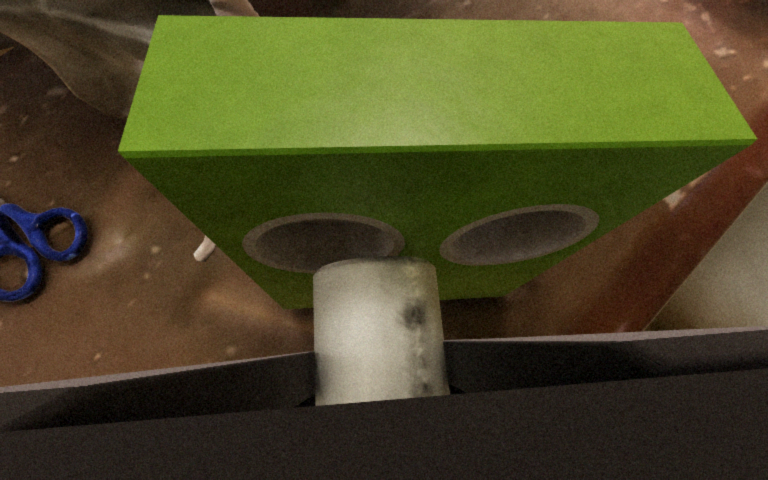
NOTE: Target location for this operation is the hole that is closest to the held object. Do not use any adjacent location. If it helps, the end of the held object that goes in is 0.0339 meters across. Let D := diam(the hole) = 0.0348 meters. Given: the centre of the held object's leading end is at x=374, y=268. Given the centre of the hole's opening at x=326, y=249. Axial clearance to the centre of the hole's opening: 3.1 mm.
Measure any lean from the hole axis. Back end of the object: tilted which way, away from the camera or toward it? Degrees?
Away from the camera, 8°

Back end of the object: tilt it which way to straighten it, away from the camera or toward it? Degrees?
Toward the camera, 8°

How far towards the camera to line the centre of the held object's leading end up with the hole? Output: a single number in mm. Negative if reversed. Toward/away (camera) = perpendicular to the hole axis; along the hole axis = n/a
+8.0

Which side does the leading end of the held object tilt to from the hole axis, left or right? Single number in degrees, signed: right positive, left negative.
-1
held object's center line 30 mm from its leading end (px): x=382, y=383
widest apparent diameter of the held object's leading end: 121 px
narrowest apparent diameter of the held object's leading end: 23 px
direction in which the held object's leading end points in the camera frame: [-0.07, -0.96, 0.26]
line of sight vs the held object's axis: 79°
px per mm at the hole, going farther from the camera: 1.5
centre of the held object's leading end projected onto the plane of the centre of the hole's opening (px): x=373, y=258
